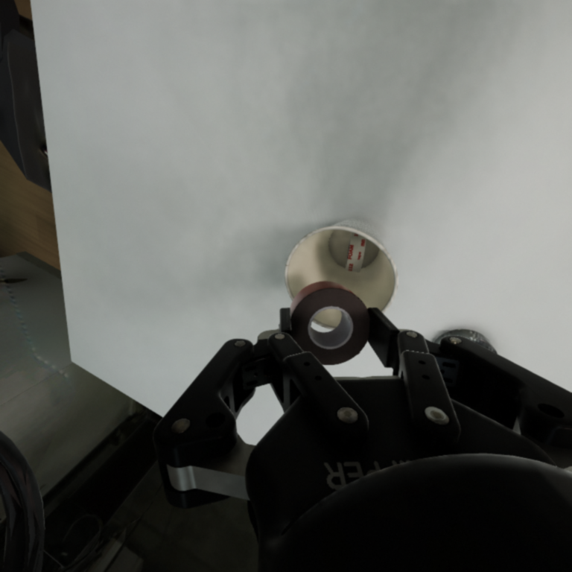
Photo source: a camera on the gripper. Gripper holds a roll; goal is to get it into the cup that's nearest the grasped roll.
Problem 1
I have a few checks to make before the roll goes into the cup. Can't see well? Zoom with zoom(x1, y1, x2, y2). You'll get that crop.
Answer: zoom(180, 200, 420, 440)
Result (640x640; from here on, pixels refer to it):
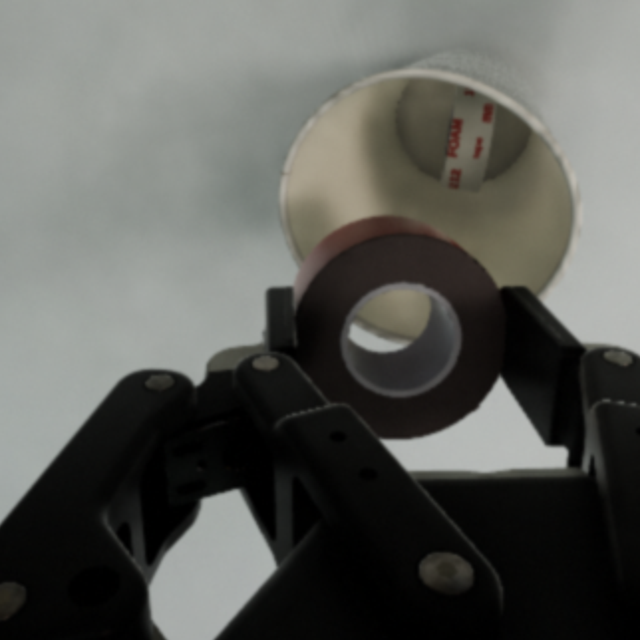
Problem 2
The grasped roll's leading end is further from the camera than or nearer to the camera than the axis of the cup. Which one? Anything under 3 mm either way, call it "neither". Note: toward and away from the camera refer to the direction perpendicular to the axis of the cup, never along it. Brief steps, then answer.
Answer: Leading end at (385, 309), cup at (418, 217)
Gap along the axis ≈ 24.2 mm
Pushed straight in, it lands at (401, 273)
Its miss has a component of 57.9 px further from the camera
Scale that way ≈ 3.01 px/mm
Offset = 57.9 / 3.01 = 19.2 mm
So: Further
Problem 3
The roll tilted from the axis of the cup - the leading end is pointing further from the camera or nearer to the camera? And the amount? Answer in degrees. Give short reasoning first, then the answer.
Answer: Leading end at (385, 309)
20 mm back along its center line: (398, 333)
If it were straight, that would be at (369, 345)
The difference has a component of 19.5 px nearer to the camera
At about 3.37 px/mm, that's 19.5 / 3.37 = 5.8 mm
Its back end leans asin(5.8 / 20) = 17° that way, so its leading end points further from the camera
So: Further, 17°
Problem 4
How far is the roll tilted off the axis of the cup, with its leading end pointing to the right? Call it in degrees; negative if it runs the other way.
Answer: -15
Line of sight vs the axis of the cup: 22°
